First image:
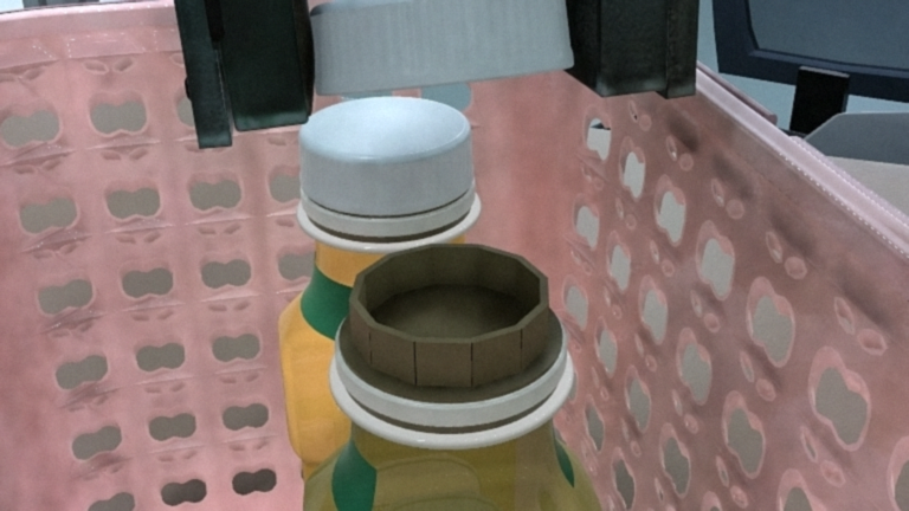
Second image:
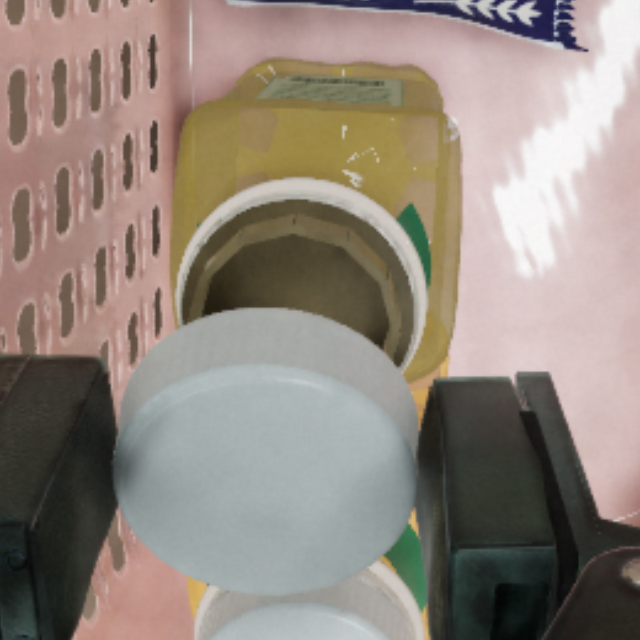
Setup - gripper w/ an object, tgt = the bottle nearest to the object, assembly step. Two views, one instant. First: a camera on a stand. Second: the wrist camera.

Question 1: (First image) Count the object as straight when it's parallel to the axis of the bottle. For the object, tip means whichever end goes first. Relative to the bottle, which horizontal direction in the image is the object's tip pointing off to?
Right
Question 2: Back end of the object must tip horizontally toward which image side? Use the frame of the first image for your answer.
Right
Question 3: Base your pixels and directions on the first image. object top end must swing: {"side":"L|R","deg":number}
{"side":"R","deg":5.5}
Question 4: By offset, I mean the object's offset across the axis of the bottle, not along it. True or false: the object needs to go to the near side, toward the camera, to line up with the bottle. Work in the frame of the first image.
True
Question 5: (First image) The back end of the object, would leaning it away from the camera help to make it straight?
No
